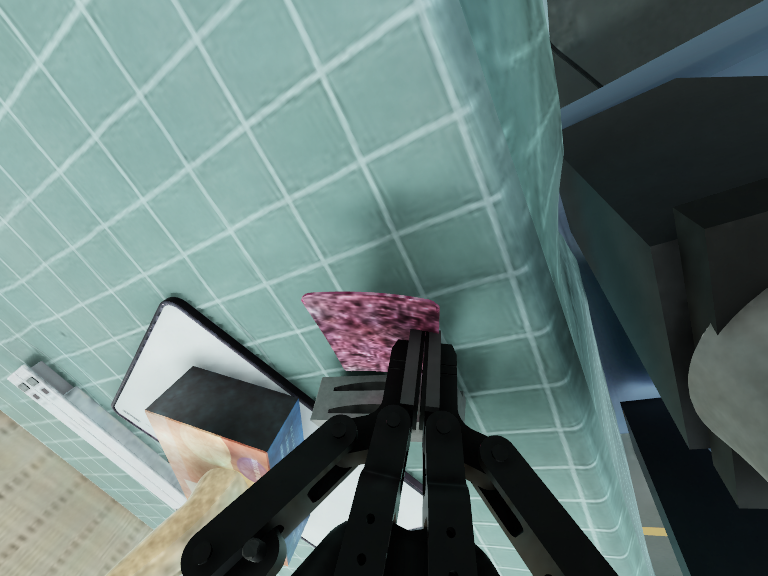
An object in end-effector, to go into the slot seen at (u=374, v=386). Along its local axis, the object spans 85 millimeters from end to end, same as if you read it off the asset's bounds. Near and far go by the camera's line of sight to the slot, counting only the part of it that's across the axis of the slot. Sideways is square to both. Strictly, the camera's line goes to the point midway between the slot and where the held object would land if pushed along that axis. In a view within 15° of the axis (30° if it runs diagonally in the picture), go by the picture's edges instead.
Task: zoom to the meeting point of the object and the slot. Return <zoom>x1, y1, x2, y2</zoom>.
<zoom>280, 150, 580, 450</zoom>
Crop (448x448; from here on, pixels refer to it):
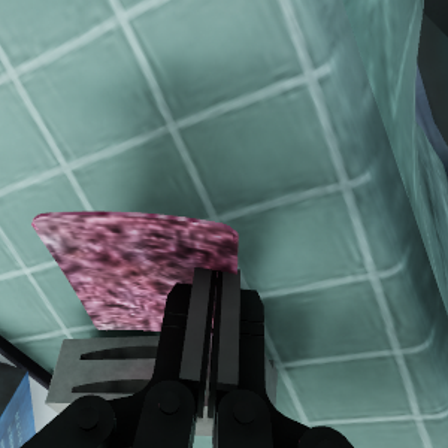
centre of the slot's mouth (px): (141, 352)
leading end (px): (165, 333)
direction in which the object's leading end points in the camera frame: [0.12, 0.56, 0.82]
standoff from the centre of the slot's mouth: 6.6 mm
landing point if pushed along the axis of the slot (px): (170, 340)
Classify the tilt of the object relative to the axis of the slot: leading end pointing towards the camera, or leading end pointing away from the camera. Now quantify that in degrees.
away, 16°
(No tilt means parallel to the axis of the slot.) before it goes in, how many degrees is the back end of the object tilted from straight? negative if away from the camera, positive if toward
+16°
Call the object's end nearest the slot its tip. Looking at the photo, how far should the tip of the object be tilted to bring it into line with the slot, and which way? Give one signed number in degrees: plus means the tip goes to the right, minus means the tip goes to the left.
6°
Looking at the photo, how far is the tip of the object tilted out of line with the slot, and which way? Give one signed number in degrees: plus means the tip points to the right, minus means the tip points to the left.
-6°
